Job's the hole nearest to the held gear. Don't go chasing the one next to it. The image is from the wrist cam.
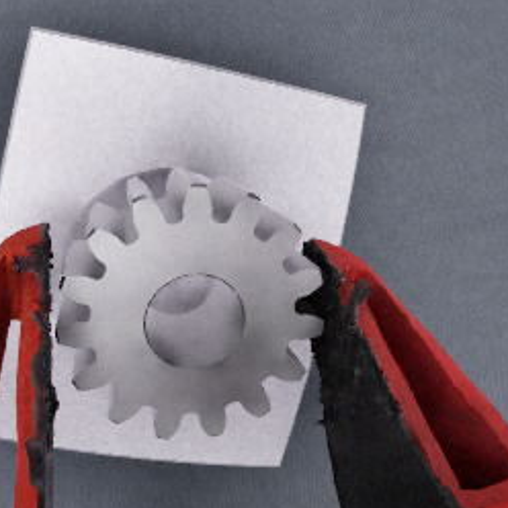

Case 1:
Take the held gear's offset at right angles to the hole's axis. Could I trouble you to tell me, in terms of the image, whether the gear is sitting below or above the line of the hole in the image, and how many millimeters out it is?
Above, 2.2 mm
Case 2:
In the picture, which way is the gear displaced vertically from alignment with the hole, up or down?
Up
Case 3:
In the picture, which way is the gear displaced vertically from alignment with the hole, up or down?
Up
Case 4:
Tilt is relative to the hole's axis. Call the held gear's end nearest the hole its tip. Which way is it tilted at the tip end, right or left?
right
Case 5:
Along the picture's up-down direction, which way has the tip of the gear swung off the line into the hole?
Upward
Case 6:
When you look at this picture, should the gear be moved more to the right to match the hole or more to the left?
right
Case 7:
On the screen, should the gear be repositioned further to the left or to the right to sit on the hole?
It should be repositioned further to the right.
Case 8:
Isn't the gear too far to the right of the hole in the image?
No
